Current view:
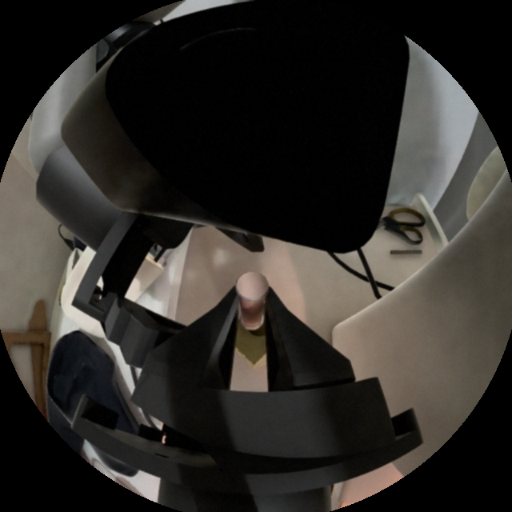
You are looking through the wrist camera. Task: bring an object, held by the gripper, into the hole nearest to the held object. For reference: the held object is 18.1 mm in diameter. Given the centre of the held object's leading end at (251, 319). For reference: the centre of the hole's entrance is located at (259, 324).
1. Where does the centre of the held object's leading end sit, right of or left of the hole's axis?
Left
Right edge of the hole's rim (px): (271, 324)
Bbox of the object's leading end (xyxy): [240, 308, 263, 330]
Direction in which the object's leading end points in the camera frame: [-0.02, 0.65, 0.76]
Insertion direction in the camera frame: [-0.01, 0.65, 0.76]
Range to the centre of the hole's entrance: 15.7 cm
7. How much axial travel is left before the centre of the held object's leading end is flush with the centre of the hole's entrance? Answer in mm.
Unclear at this size: probably 6 to 23 mm. A closer look would settle it.
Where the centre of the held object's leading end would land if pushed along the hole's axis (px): (251, 324)
